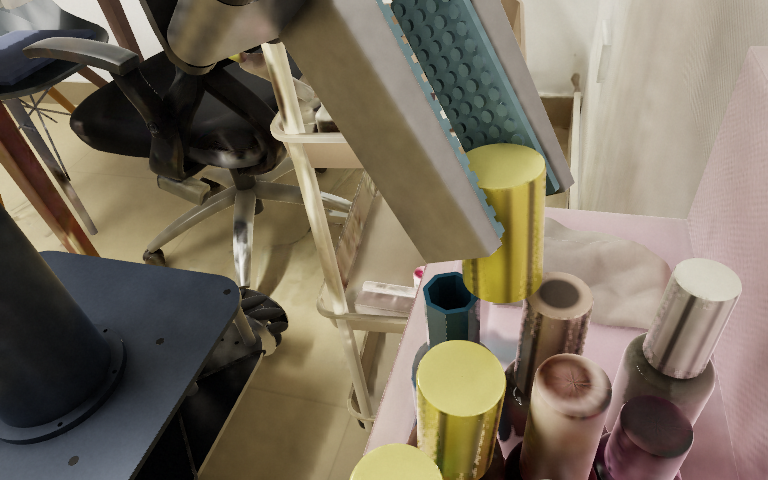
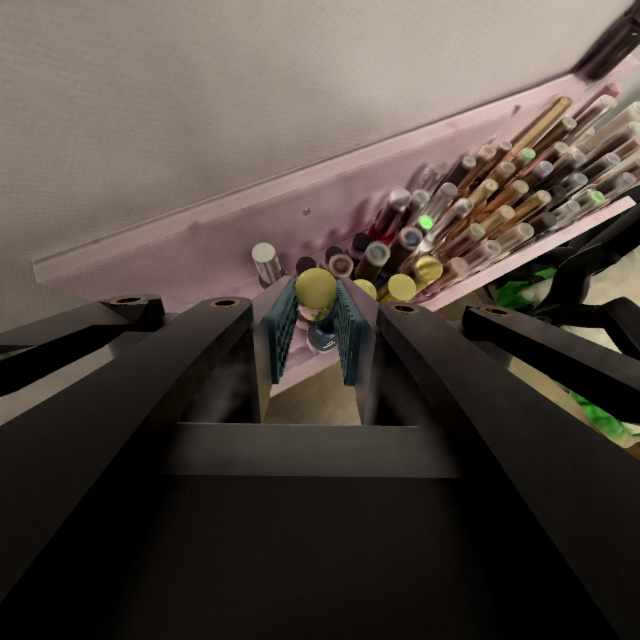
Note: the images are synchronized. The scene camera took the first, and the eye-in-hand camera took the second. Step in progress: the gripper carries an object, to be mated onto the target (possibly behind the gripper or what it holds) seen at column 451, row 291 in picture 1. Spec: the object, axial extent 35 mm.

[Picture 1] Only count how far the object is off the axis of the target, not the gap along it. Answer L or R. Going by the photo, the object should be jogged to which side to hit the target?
L
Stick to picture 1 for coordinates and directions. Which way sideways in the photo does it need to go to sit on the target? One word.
left
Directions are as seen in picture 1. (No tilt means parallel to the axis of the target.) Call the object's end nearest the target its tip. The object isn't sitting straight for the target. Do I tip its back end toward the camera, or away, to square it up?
Toward
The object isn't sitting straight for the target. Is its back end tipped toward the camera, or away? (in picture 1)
Away
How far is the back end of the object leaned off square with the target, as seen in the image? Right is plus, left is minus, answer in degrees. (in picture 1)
-3°
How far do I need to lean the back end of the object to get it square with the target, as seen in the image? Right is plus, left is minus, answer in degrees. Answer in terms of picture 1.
3°
